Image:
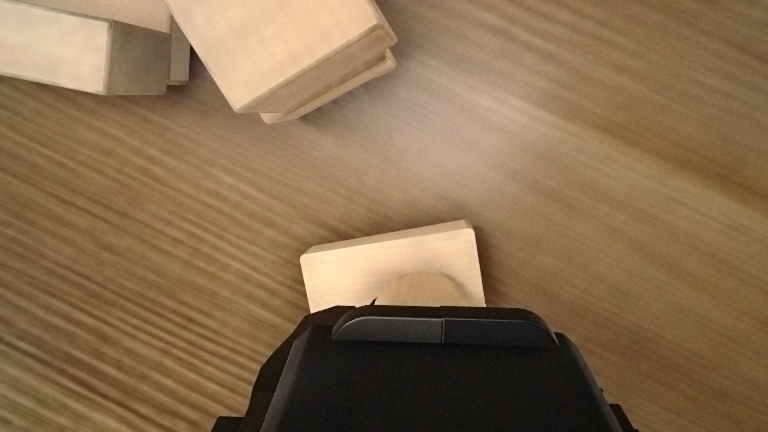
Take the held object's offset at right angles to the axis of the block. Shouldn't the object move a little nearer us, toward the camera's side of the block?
No

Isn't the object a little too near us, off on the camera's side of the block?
Yes

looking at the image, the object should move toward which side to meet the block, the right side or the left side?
the left side

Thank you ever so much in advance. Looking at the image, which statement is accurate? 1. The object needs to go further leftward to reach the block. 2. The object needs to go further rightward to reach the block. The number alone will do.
1
